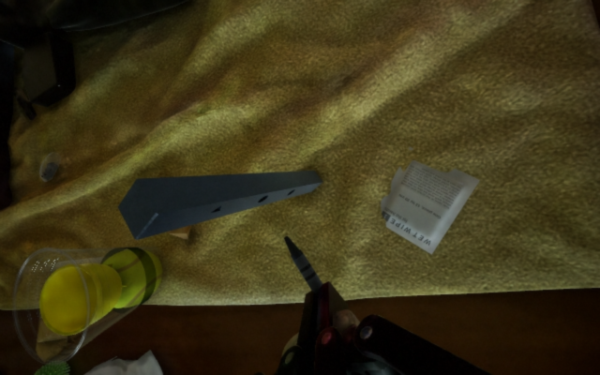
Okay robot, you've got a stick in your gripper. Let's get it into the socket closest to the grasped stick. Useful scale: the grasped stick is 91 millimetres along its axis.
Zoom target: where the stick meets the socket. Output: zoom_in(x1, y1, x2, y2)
zoom_in(210, 150, 340, 280)
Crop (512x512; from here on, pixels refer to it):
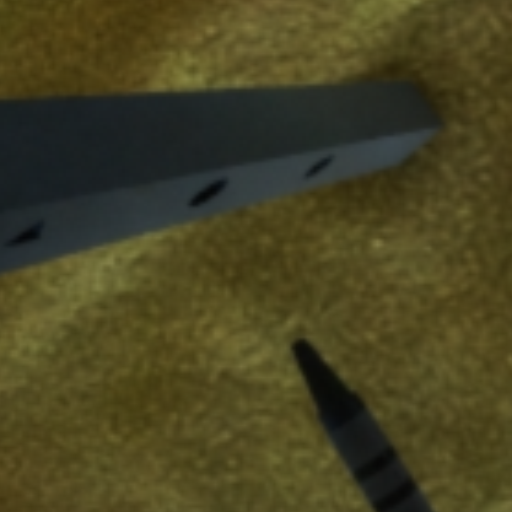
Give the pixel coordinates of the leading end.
(295, 339)
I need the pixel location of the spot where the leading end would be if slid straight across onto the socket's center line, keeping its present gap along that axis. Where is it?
(305, 331)
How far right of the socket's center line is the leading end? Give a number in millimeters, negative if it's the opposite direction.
-1.9
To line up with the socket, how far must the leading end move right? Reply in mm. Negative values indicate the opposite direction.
+1.9
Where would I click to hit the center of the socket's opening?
(209, 192)
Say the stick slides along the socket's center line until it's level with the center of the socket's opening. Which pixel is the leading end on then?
(200, 201)
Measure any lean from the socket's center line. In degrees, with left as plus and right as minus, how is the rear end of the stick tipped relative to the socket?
+2°
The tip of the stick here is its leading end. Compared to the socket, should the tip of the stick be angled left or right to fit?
Left.
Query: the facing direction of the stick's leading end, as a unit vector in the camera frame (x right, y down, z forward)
[-0.55, -0.82, 0.15]
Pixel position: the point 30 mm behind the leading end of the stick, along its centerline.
(399, 503)
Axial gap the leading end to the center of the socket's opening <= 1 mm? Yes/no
no
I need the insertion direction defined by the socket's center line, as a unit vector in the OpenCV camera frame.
[-0.58, -0.79, 0.20]
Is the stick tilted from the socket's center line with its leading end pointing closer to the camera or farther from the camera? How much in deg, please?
closer, 3°
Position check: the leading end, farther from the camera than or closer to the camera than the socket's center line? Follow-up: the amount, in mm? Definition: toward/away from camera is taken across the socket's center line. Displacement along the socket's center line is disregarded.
Unclear from this view: probably between 4.0 mm closer and 7.0 mm farther. A closer look or another angle would help.
